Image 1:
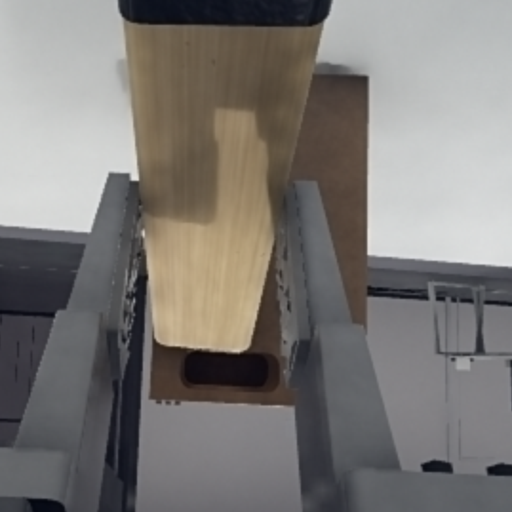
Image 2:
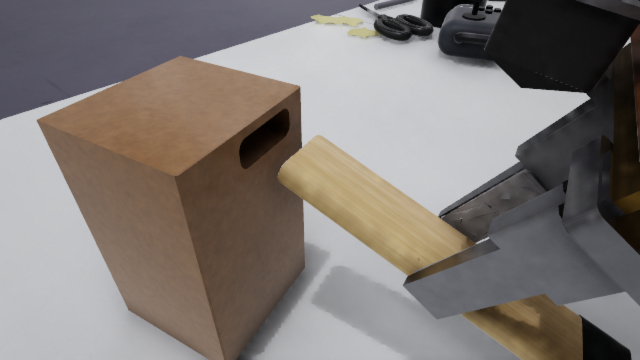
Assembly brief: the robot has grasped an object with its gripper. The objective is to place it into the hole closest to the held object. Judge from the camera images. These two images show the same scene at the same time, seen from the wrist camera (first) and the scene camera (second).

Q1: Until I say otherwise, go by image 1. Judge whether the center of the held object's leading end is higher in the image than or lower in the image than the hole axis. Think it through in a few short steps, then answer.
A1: Leading end at (202, 335), hole at (229, 371)
Gap along the axis ≈ 7.4 mm
Pushed straight in, it lands at (202, 335)
Its miss has a component of 35.1 px up in the image
Scale that way ≈ 3.28 px/mm
Offset = 35.1 / 3.28 = 10.7 mm
So: higher
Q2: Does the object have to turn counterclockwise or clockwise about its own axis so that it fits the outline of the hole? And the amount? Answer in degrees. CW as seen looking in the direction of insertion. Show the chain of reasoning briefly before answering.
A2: Across its leading end, its midline runs from (155, 331) to (249, 339)
Matched to the hole, that would run from (155, 332) to (249, 337)
So it's rolled about 2° clockwise
So: counterclockwise, 2°
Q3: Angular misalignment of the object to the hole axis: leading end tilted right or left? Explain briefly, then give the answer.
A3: Leading end at (202, 335)
50 mm back along its center line: (208, 248)
If it were straight, that would be at (201, 326)
The difference has a component of 7.2 px right
At about 4.43 px/mm, that's 7.2 / 4.43 = 1.6 mm
Its back end leans asin(1.6 / 50) = 2° that way, so its leading end points left
So: left
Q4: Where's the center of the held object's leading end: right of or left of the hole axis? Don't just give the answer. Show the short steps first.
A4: Leading end at (202, 335), hole at (229, 371)
Gap along the axis ≈ 7.4 mm
Pushed straight in, it lands at (202, 335)
Its miss has a component of 26.8 px left
Scale that way ≈ 3.26 px/mm
Offset = 26.8 / 3.26 = 8.2 mm
So: left
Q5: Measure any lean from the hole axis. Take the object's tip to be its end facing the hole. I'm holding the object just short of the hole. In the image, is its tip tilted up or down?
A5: Down
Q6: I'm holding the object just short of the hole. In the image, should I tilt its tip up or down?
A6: Up
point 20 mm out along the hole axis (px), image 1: (232, 372)
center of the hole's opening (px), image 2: (266, 137)
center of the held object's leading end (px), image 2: (297, 155)
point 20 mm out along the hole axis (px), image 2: (315, 153)
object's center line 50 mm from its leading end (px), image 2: (406, 233)
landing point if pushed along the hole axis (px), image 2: (281, 149)
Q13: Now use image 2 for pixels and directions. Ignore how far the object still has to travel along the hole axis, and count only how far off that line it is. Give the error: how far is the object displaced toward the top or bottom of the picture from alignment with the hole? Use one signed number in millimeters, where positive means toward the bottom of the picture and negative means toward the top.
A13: +2.6 mm
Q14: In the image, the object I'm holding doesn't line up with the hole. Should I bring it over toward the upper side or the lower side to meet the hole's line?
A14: upper
